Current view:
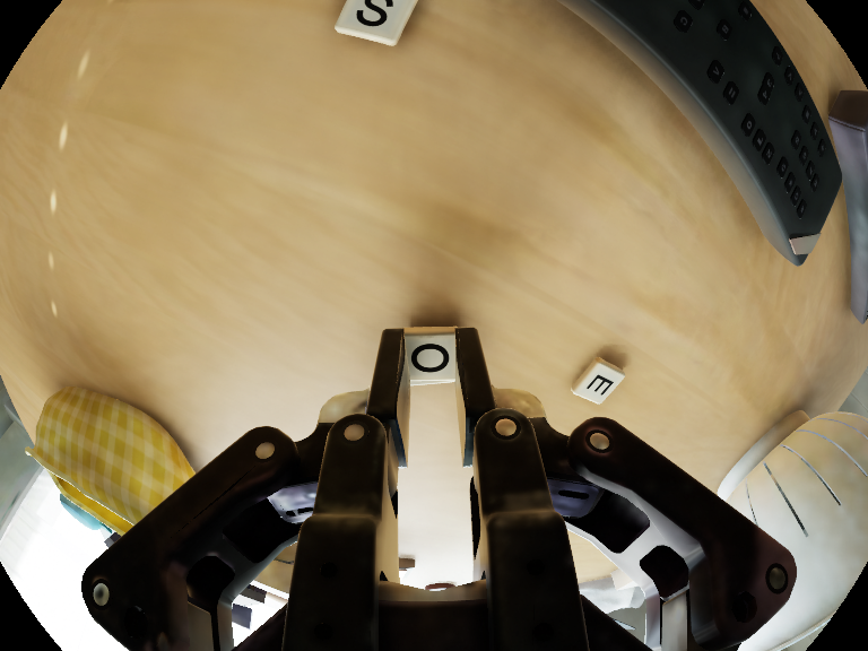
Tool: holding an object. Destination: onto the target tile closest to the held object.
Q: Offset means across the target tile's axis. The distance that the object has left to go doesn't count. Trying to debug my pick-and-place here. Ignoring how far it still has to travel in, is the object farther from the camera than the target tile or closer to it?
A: Closer

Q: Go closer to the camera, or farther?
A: Farther.

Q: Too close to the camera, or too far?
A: Too close.

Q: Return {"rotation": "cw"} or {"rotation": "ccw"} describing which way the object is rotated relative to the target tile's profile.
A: {"rotation": "cw"}

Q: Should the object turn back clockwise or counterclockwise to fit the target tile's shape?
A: counterclockwise
